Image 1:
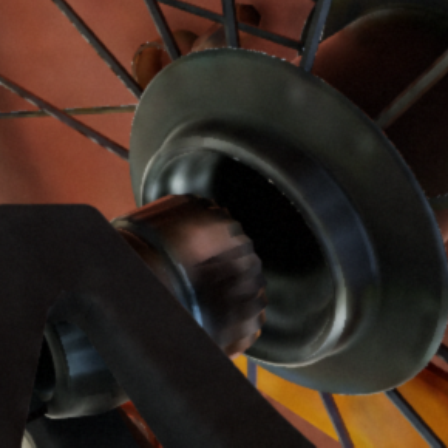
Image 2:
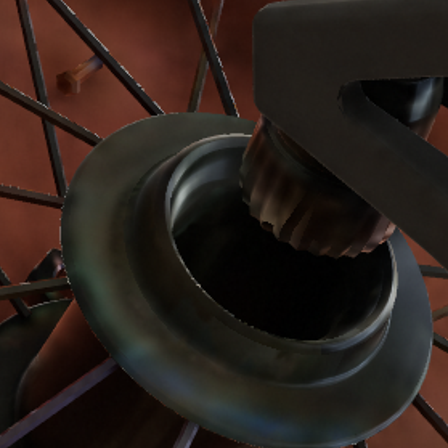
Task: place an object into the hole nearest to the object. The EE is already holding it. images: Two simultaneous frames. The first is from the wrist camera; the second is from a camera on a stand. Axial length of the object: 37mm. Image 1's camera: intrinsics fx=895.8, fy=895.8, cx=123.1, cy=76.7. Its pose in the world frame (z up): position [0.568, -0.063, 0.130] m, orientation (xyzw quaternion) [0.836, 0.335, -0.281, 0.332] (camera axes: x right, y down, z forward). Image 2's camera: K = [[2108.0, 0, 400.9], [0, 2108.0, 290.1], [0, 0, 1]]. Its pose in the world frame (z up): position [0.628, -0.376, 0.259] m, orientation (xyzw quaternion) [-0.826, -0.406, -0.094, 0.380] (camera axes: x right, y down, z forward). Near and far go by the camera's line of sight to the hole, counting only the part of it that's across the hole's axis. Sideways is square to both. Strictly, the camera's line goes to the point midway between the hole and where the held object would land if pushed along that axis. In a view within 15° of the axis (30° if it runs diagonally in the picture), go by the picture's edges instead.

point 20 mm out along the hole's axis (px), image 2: (343, 154)
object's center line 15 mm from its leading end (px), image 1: (131, 305)
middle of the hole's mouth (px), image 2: (280, 238)
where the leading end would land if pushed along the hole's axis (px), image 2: (296, 230)
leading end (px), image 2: (314, 206)
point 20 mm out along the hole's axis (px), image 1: (139, 328)
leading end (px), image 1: (215, 268)
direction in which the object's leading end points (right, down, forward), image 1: [0.80, -0.21, 0.56]

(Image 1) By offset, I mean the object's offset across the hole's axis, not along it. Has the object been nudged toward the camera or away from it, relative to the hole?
Toward it

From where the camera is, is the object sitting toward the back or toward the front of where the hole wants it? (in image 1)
front

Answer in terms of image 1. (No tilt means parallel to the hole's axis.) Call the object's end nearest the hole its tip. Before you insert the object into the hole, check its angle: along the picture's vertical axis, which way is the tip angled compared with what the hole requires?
Down

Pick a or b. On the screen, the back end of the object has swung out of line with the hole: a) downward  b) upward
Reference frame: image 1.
b
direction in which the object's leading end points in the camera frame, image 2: [-0.32, 0.69, 0.65]

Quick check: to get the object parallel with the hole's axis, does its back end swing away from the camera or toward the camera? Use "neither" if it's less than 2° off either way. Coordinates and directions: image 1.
neither
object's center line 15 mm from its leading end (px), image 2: (346, 128)
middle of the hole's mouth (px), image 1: (230, 256)
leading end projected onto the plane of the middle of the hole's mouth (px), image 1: (241, 247)

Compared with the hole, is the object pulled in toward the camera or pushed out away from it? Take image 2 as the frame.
Pushed out

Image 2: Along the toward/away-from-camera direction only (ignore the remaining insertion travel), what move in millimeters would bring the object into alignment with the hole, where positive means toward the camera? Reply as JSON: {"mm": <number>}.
{"mm": 3.1}
